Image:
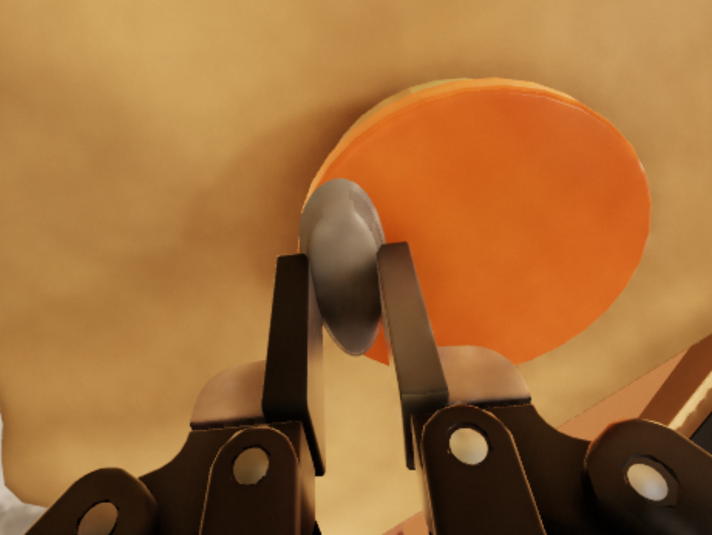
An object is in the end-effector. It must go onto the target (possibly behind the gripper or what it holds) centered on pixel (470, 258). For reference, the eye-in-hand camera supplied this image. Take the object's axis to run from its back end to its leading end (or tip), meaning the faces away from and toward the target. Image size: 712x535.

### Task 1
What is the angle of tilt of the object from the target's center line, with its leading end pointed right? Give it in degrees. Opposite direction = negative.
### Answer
0
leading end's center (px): (347, 277)
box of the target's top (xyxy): [298, 88, 653, 377]
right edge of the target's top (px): (654, 213)
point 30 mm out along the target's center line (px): (522, 366)
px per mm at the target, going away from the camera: 3.5
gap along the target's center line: 2.3 mm
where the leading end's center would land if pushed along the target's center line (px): (346, 271)
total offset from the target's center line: 28.1 mm
